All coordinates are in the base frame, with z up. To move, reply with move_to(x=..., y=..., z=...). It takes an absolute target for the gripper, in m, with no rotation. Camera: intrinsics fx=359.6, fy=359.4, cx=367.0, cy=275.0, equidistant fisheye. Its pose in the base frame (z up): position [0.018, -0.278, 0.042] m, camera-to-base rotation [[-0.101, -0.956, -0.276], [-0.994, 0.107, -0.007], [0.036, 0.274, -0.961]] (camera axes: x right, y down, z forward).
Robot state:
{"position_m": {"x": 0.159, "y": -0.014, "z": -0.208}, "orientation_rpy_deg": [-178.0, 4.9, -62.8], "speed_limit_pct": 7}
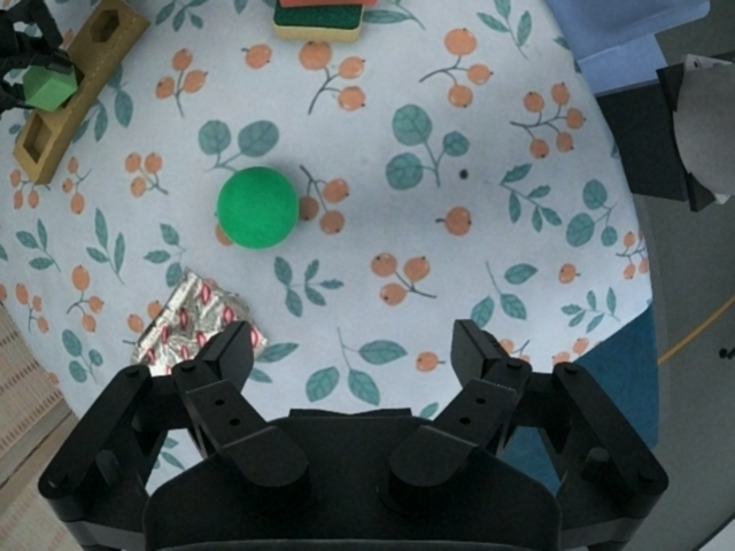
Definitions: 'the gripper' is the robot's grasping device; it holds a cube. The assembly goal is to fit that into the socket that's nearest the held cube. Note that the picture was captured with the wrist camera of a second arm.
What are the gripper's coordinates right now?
{"x": 0.159, "y": -0.014, "z": -0.208}

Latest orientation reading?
[-178.0, 4.9, -62.8]

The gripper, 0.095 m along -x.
move_to(x=0.064, y=-0.014, z=-0.208)
